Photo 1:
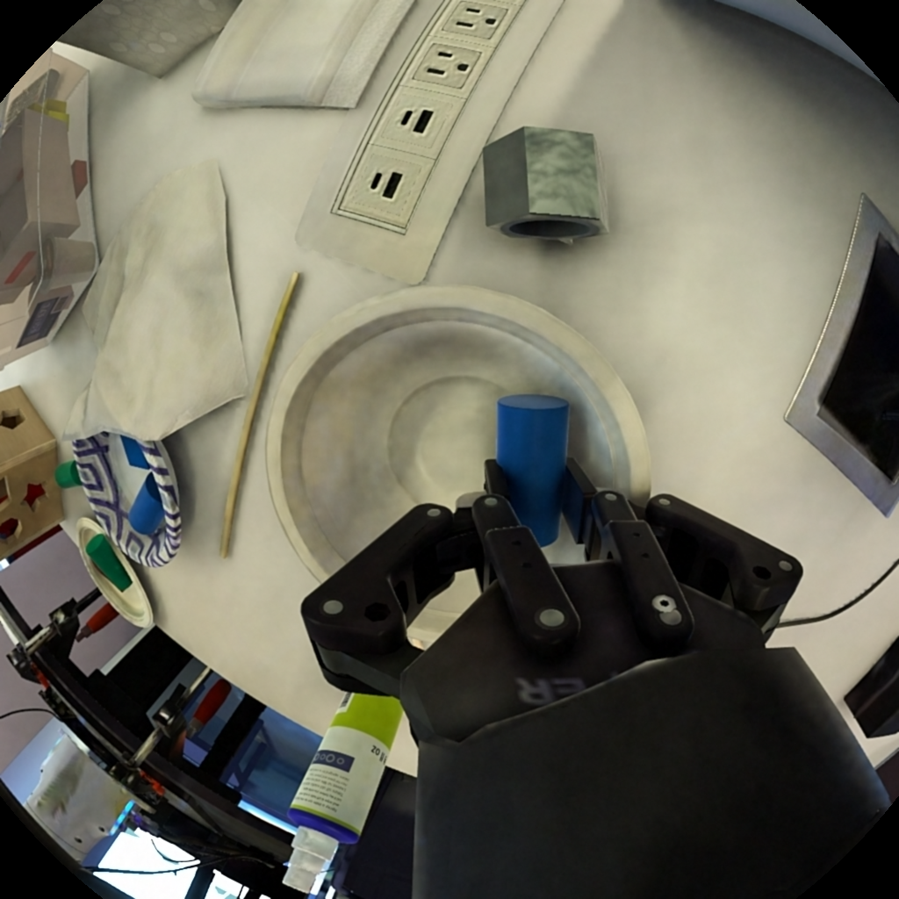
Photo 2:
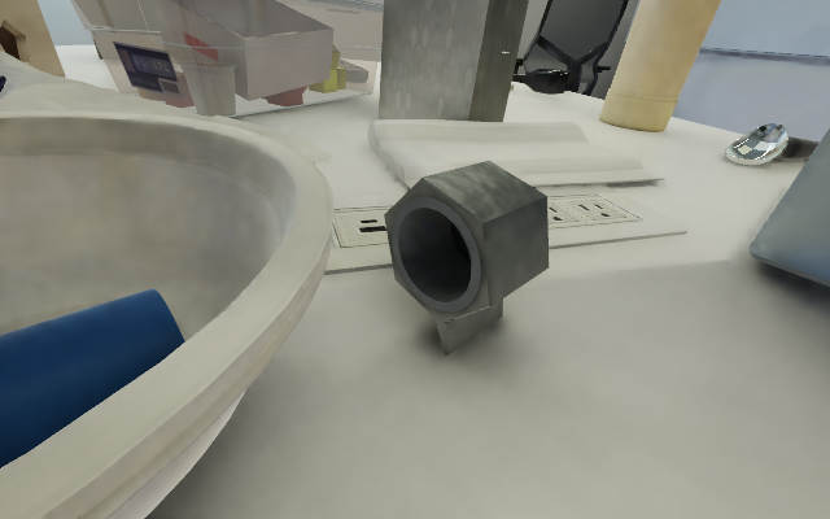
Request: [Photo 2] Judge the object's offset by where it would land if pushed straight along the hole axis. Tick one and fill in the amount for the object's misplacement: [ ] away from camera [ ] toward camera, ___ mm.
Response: Away from camera, 6.4 mm
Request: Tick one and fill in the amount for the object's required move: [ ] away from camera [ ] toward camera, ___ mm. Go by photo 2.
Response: Toward camera, 6.4 mm
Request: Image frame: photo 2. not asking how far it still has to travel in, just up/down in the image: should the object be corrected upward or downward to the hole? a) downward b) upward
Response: a
